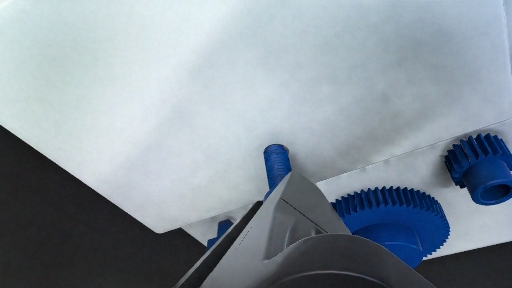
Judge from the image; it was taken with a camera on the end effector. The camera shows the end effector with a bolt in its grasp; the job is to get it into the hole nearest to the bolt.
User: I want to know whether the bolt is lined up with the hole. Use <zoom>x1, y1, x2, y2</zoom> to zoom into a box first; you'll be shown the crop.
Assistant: <zoom>210, 120, 310, 220</zoom>
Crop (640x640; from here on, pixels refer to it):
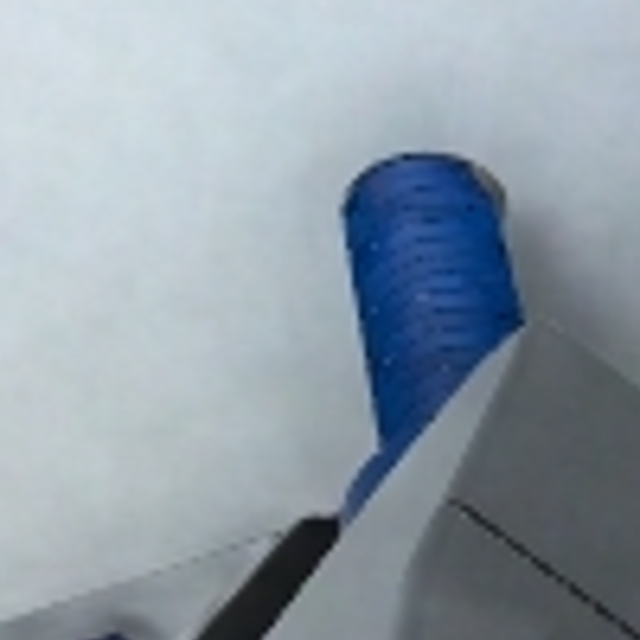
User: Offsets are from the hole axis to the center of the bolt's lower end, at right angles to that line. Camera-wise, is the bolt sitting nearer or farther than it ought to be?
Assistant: nearer
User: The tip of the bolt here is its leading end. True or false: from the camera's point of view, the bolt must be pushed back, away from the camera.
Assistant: True
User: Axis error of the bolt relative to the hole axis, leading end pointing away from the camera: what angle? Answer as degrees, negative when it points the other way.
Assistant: +5
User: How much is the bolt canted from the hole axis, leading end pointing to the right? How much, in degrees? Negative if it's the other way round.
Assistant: -6
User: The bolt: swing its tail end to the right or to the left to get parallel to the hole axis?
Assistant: Left
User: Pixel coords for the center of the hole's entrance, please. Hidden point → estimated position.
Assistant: (424, 212)
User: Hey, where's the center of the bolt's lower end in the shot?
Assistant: (419, 215)
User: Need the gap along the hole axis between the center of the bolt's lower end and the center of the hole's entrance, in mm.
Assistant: 3
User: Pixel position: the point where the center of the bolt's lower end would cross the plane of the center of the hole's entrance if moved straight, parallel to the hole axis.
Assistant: (418, 169)
